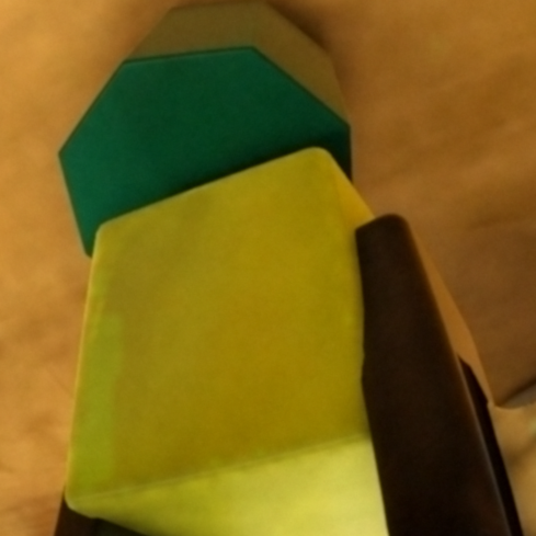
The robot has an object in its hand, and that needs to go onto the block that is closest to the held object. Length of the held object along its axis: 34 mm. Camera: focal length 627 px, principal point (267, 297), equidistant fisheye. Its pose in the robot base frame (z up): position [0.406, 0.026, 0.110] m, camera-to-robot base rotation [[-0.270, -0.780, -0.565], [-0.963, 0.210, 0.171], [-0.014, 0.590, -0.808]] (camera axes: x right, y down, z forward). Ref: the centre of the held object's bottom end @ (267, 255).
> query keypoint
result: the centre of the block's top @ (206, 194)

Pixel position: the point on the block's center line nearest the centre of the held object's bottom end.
(201, 217)
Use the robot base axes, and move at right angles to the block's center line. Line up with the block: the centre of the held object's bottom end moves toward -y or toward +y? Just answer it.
+y
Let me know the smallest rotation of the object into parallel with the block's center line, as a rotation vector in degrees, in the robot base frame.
[-2, 14, 0]
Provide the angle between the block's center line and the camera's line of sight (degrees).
27°
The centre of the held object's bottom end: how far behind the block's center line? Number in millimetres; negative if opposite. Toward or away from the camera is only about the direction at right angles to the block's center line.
4.3
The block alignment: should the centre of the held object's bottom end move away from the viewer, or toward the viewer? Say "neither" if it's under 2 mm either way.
Toward
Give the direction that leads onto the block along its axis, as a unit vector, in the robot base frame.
[0.00, 0.00, -1.00]
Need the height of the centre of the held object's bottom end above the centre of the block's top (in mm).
6.2 mm
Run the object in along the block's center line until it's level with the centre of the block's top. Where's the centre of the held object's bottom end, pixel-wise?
(268, 230)
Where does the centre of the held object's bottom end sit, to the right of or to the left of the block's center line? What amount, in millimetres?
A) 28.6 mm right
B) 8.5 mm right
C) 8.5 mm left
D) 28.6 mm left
B
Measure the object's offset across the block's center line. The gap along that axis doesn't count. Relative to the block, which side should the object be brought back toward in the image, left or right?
Left
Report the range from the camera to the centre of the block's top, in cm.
8.1 cm
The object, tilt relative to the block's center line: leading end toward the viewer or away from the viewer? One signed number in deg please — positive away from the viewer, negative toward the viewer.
-13
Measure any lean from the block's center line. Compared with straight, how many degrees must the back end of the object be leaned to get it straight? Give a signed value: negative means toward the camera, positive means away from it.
-13°
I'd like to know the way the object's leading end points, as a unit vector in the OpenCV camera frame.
[-0.08, -0.76, 0.64]
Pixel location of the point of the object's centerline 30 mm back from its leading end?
(292, 483)
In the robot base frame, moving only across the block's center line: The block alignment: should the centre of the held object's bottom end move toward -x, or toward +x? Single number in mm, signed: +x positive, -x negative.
7.2
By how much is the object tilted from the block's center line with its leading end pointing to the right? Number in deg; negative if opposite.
-7
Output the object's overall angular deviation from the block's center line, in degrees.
15°
